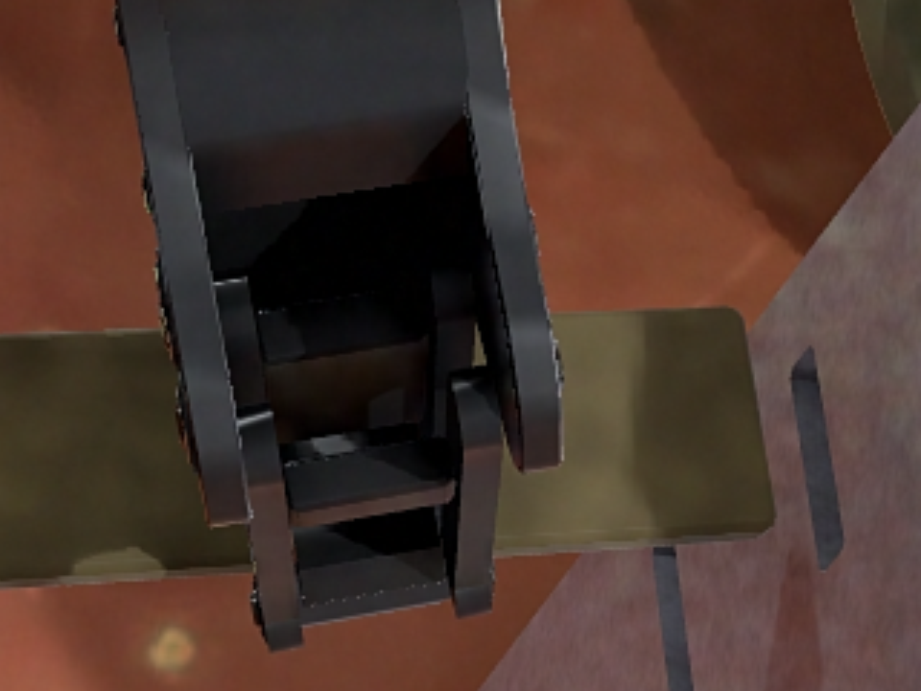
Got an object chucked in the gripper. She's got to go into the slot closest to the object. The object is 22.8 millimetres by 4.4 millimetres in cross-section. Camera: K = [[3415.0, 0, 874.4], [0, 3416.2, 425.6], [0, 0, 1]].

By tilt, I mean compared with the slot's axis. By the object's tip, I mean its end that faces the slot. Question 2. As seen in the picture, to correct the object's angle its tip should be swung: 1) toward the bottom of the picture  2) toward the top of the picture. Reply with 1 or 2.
1

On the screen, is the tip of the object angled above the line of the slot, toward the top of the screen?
Yes

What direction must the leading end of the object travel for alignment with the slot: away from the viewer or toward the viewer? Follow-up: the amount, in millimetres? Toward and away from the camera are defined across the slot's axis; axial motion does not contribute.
away, 3.4 mm

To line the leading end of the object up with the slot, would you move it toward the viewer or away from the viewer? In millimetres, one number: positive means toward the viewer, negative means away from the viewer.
-3.4

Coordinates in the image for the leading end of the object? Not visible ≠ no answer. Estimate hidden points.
x=755, y=421

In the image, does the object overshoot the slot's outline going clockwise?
Yes.

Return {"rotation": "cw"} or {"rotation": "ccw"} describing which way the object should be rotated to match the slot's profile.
{"rotation": "ccw"}

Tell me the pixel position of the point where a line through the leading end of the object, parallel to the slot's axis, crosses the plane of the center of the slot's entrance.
x=835, y=433

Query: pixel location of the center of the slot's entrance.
x=816, y=457

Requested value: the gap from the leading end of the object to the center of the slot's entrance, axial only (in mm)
8.6 mm

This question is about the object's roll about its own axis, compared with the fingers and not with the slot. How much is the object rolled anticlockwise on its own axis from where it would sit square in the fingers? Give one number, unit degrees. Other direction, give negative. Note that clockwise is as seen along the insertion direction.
-14.5

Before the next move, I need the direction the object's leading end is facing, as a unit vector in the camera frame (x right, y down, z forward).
[0.93, -0.05, 0.37]

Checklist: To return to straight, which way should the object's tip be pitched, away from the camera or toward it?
The tip should be pitched 4.3° away from the camera.

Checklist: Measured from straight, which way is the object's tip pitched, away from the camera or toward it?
The tip is pitched 4.3° toward the camera.

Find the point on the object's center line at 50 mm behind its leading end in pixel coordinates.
x=238, y=448
